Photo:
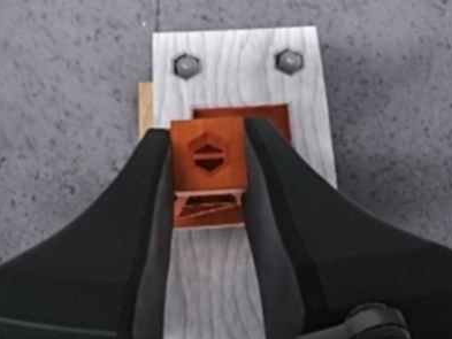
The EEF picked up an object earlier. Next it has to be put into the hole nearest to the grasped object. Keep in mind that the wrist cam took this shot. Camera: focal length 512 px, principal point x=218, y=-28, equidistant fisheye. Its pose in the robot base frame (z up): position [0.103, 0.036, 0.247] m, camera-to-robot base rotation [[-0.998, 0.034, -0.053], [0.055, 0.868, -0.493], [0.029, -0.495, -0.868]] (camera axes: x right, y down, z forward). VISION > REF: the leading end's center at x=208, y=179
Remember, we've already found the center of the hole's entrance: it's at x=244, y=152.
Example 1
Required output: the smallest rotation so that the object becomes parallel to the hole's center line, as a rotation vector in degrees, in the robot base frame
[-2, 0, 0]

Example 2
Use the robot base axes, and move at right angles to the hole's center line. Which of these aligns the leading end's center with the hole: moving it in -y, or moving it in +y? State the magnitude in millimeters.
-y, 8 mm

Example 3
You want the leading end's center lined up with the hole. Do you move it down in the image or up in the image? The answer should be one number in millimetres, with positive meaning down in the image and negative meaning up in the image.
-9

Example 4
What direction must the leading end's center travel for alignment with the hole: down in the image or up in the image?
up

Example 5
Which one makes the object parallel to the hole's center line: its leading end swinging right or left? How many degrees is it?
0°

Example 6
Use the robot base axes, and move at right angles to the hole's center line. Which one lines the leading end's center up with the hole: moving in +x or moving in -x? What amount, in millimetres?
-x, 12 mm

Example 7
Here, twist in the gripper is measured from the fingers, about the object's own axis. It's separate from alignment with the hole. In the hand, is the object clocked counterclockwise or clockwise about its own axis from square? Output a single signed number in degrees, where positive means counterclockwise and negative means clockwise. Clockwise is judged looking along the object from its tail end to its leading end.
1

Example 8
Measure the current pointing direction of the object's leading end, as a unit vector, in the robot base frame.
[0.00, 0.03, -1.00]

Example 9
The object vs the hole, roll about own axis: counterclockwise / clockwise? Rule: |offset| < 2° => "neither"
neither

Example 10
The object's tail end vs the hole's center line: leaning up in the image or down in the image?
up

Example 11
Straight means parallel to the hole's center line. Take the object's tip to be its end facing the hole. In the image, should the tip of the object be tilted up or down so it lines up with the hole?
up

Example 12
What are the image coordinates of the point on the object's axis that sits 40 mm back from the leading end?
x=208, y=154

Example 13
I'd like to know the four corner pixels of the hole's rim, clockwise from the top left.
x=190, y=106, x=290, y=100, x=300, y=198, x=195, y=205

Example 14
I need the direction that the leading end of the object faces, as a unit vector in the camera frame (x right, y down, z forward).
[-0.02, 0.52, 0.85]

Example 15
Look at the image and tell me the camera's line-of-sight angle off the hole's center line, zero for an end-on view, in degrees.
11°

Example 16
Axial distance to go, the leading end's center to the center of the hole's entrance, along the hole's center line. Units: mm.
Hard to tell from nearly end-on: about 0 to 12 mm. A side view would help.

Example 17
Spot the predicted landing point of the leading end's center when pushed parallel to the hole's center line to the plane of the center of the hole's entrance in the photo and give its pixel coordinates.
x=208, y=180

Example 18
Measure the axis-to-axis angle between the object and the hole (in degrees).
2°
